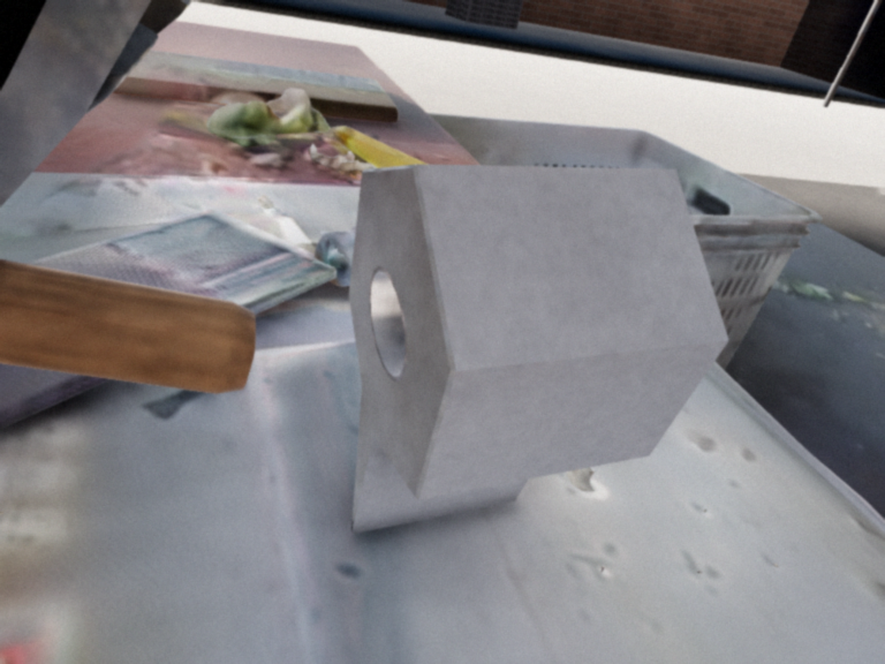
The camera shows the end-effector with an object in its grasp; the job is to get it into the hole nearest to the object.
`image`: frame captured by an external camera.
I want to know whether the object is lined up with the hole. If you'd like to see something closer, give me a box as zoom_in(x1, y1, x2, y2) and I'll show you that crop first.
zoom_in(0, 50, 520, 570)
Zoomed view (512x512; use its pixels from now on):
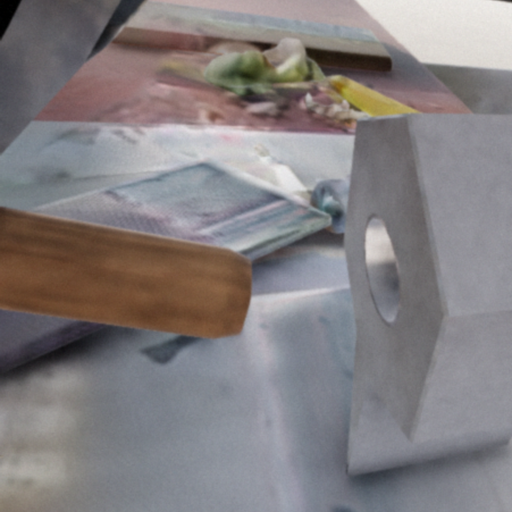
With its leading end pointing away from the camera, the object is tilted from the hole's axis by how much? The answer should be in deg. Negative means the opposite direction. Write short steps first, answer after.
If it were straight, the object would be seen about 87° from end-on
It's seen about 82° from end-on
Its tail end leans 87 - 82 = 5° towards the camera, so its leading end points away from the camera
=> 5
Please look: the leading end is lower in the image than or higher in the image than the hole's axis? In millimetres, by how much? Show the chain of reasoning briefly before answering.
Leading end at (249, 297), hole at (380, 269)
Gap along the axis ≈ 23.7 mm
Pushed straight in, it lands at (365, 286)
Its miss has a component of 16.0 px down in the image
Scale that way ≈ 4.93 px/mm
Offset = 16.0 / 4.93 = 3.2 mm
=> 3.2 mm lower
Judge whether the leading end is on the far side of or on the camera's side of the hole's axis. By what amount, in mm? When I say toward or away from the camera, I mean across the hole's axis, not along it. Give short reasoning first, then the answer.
Leading end at (249, 297), hole at (380, 269)
Gap along the axis ≈ 23.7 mm
Pushed straight in, it lands at (365, 286)
Its miss has a component of 16.5 px away from the camera
Scale that way ≈ 1.26 px/mm
Offset = 16.5 / 1.26 = 13.1 mm
=> 13.1 mm to the far side
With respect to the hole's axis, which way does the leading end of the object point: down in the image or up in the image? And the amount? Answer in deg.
15° down
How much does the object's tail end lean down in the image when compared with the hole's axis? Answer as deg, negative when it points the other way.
-15
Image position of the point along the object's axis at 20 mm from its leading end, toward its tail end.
(139, 279)
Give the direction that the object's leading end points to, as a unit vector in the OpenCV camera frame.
[0.89, 0.18, 0.41]
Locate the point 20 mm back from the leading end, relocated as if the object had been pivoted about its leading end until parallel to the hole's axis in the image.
(138, 306)
